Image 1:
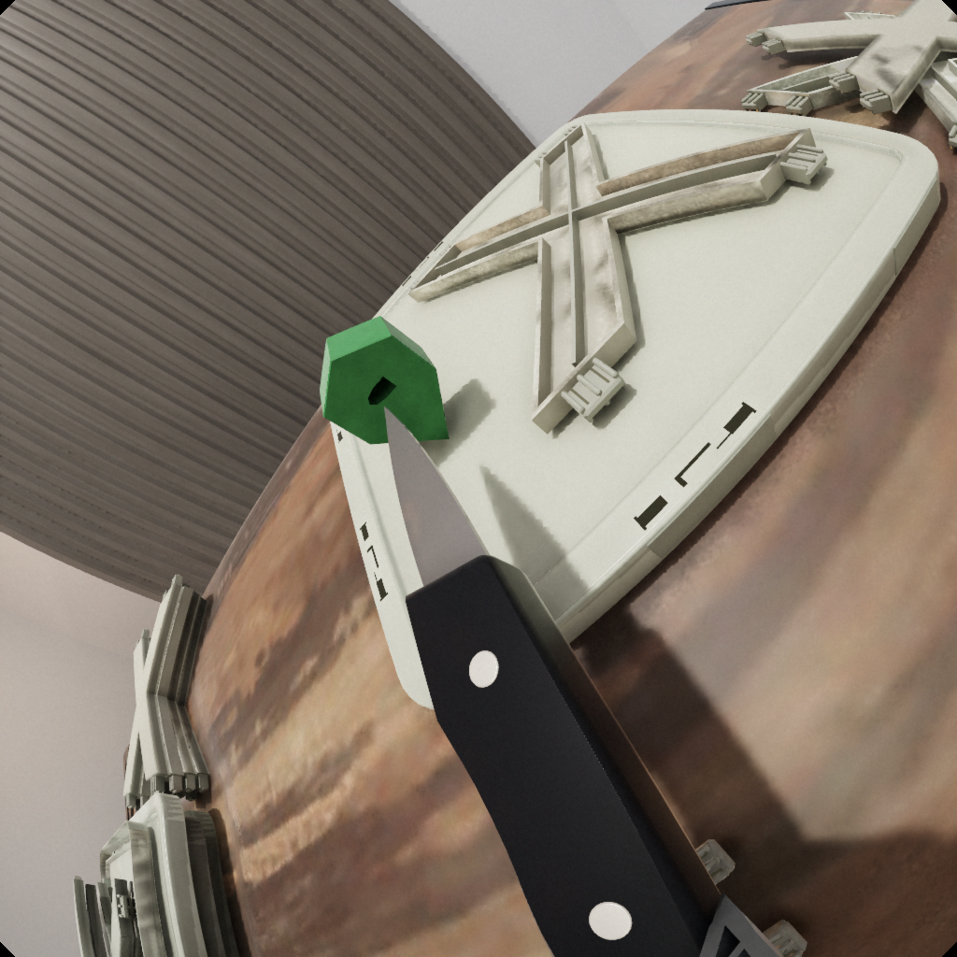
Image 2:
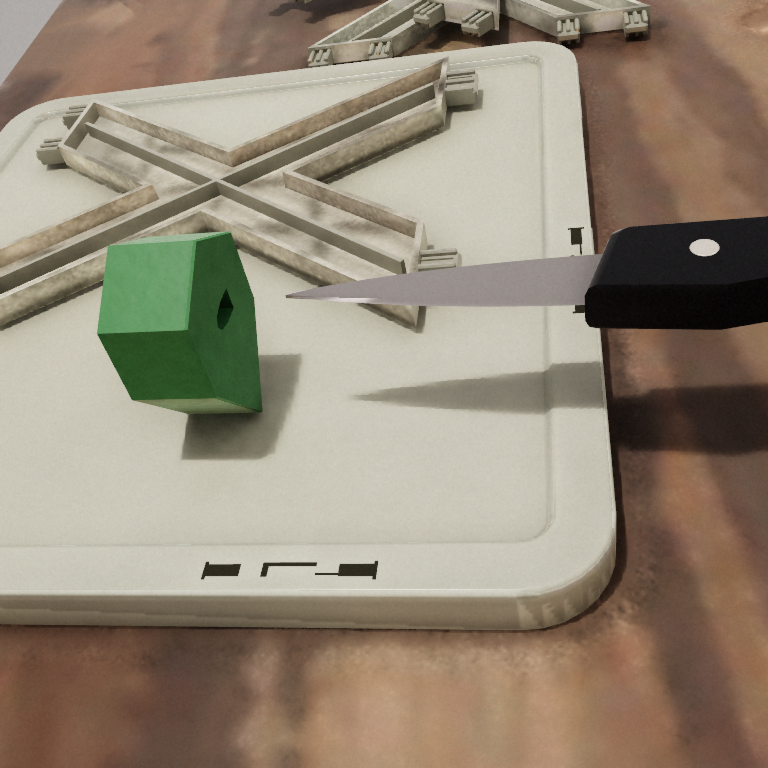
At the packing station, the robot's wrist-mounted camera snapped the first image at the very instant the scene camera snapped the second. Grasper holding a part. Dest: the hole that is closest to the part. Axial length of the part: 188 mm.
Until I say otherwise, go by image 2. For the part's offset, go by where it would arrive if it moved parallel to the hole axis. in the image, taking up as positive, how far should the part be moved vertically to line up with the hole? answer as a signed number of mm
-3.0 mm
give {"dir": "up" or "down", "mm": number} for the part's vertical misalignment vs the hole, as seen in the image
{"dir": "up", "mm": 3.0}
